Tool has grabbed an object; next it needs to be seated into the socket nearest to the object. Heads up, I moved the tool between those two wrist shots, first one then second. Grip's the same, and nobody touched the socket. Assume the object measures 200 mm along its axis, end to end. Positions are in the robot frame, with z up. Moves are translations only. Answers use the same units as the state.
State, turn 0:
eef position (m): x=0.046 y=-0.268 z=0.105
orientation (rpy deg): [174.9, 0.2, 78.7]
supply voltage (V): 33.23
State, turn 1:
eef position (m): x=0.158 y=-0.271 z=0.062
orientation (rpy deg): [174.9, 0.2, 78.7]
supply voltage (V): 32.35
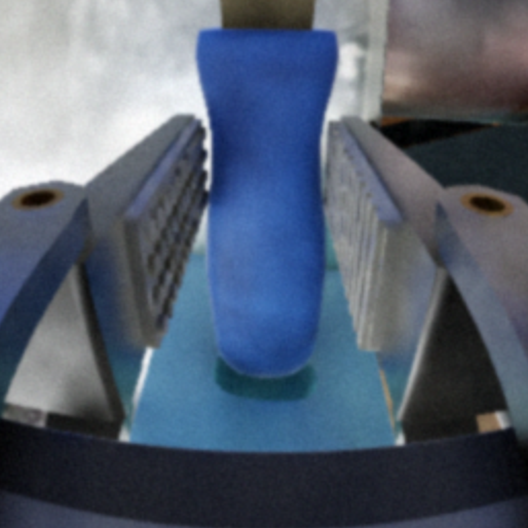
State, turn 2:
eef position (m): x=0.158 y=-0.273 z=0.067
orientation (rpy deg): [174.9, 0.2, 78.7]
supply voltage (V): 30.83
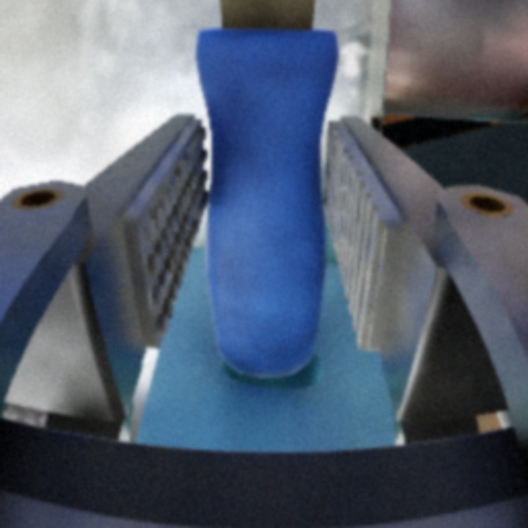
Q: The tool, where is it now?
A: x=0.158 y=-0.273 z=0.067
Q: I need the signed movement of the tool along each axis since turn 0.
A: x=0.112 y=-0.005 z=-0.038
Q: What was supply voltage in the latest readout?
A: 30.83 V
